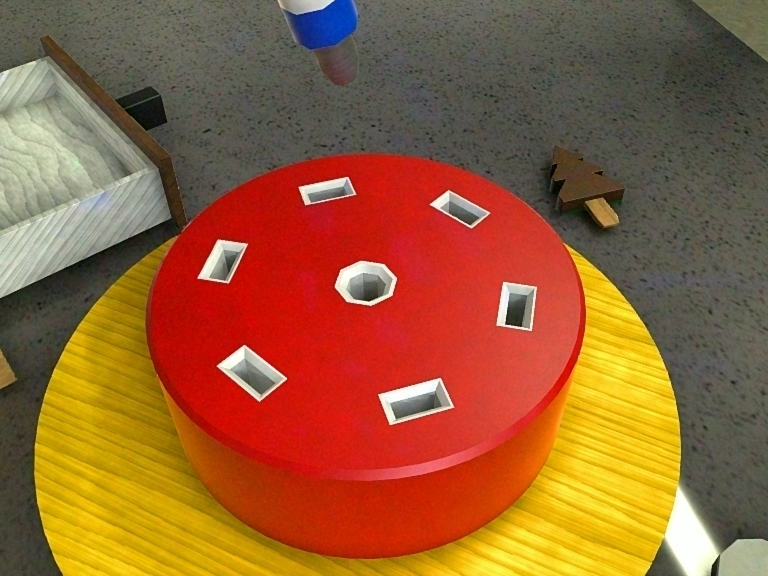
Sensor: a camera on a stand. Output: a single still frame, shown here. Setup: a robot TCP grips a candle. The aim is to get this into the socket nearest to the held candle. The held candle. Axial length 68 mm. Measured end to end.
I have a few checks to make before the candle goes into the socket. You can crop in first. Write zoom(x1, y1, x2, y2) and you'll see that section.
zoom(120, 0, 550, 430)
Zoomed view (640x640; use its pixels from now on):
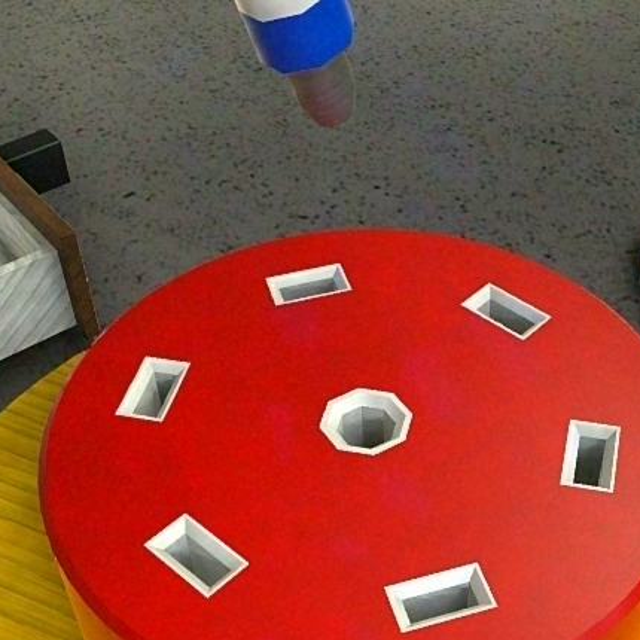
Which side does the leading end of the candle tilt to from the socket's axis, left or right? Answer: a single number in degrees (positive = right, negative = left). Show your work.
Leading end at (335, 114)
10 mm back along its center line: (311, 51)
If it were straight, that would be at (331, 45)
The difference has a component of 20.7 px left
At about 7.88 px/mm, that's 20.7 / 7.88 = 2.6 mm
Its top leans asin(2.6 / 10) = 15° that way, so its leading end points right
Answer: 15
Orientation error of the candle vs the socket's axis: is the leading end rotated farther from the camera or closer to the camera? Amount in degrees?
Farther, 5°
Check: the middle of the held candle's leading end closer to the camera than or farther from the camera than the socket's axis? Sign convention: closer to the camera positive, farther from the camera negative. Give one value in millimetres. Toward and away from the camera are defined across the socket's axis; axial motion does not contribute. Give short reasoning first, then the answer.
Leading end at (335, 114), socket at (365, 420)
Gap along the axis ≈ 50.9 mm
Pushed straight in, it lands at (348, 386)
Its miss has a component of 34.6 px farther from the camera
Scale that way ≈ 4.37 px/mm
Offset = 34.6 / 4.37 = 7.9 mm
Answer: -7.9
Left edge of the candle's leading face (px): (312, 120)
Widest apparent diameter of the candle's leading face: 49 px
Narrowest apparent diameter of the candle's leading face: 28 px
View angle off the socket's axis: 44°
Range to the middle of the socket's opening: 18.7 cm
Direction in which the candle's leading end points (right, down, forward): [0.27, 0.59, 0.76]
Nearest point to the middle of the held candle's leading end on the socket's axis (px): (356, 147)
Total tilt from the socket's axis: 16°
